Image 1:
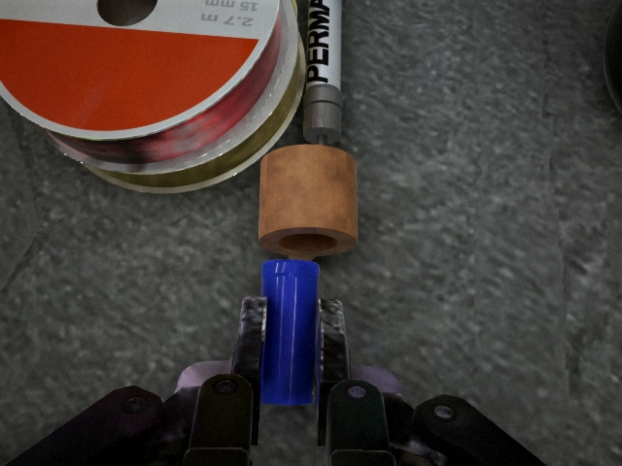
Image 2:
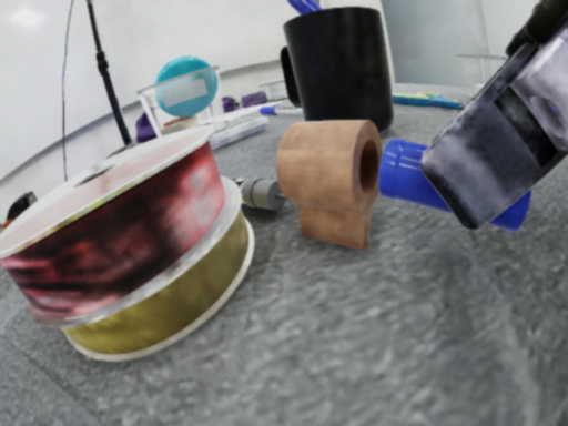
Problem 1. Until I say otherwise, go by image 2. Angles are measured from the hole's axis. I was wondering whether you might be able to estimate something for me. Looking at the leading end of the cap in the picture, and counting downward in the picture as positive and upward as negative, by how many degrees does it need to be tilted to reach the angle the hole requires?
+7°

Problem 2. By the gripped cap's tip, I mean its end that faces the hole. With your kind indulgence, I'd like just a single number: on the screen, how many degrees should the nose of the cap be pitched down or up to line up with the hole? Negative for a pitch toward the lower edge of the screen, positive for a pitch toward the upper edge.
-7°

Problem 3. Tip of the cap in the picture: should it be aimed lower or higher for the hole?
lower

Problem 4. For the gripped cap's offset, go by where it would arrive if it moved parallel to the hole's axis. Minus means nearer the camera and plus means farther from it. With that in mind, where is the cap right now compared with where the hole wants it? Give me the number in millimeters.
-5.6 mm

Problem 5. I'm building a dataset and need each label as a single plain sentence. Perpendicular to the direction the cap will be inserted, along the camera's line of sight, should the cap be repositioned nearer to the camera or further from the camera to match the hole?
It should be repositioned further from the camera.
